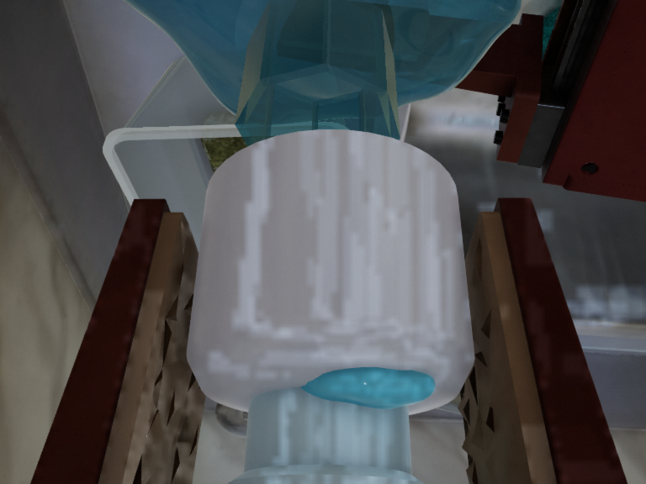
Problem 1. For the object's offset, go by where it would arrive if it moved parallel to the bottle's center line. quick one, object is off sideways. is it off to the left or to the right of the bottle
to the right
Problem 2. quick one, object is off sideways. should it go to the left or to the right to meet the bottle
to the left
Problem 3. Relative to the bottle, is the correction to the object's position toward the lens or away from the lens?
Away from the lens
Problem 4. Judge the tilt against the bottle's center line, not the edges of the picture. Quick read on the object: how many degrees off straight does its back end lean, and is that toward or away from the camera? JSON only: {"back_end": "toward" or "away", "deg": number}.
{"back_end": "away", "deg": 7}
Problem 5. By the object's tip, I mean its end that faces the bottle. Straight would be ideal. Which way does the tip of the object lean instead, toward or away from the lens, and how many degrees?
Toward the lens, 7°
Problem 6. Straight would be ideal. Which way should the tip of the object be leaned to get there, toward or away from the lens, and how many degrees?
Away from the lens, 7°
